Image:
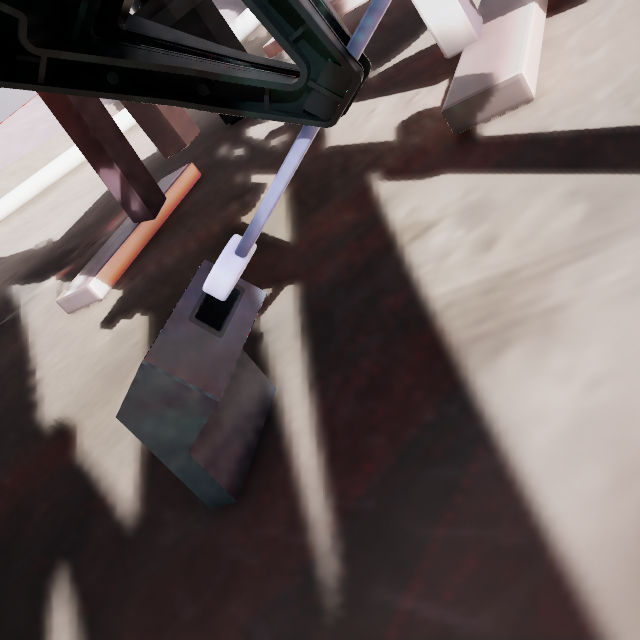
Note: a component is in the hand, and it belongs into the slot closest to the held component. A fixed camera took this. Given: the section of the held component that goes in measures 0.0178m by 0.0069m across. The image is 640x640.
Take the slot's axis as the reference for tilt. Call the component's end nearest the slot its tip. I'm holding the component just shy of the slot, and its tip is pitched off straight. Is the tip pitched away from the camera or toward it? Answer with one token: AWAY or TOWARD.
TOWARD
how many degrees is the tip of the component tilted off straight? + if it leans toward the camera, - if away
+7°
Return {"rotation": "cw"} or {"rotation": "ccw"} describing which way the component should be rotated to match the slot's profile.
{"rotation": "ccw"}
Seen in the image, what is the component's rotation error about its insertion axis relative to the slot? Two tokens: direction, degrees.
clockwise 3
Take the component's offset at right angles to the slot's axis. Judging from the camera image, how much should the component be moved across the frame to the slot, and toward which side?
1.9 mm toward the right
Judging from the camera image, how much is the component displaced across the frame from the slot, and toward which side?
1.9 mm toward the left
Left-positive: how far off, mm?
1.9 mm
